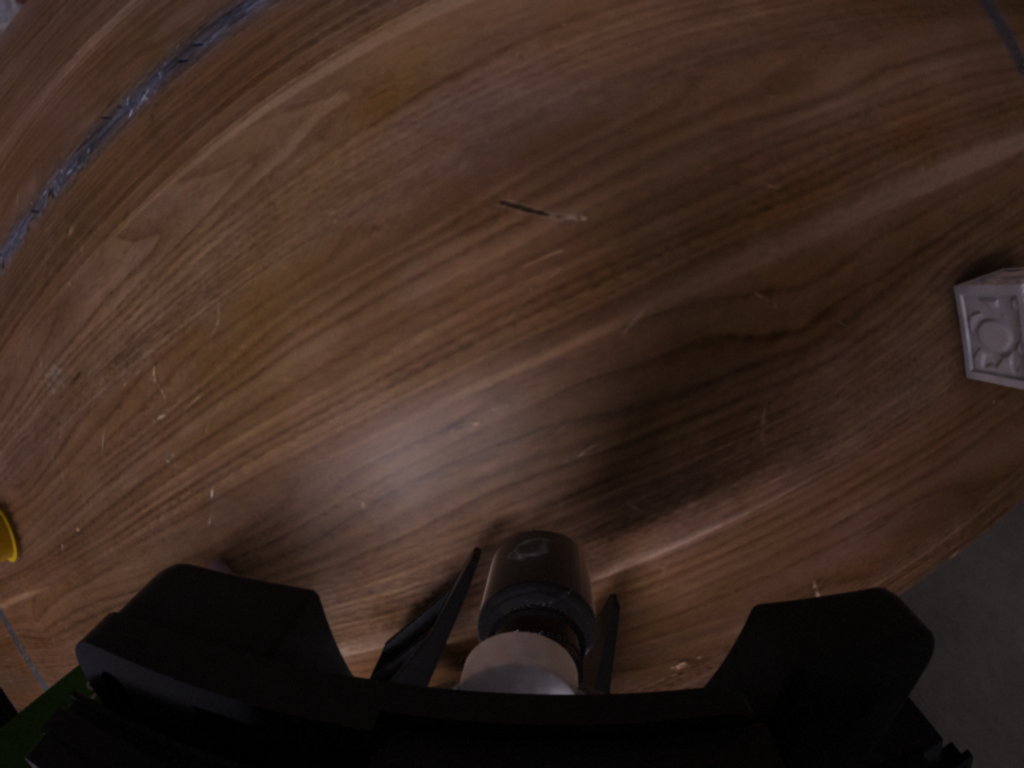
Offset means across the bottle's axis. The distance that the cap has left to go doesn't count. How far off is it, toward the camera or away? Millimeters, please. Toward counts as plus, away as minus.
+4.1 mm
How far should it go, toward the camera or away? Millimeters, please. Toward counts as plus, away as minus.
-4.1 mm
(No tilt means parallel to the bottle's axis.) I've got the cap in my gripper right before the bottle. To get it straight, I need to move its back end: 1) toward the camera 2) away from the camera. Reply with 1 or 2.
2
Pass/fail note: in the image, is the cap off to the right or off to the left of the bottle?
Off to the left
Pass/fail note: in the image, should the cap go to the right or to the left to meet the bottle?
To the right
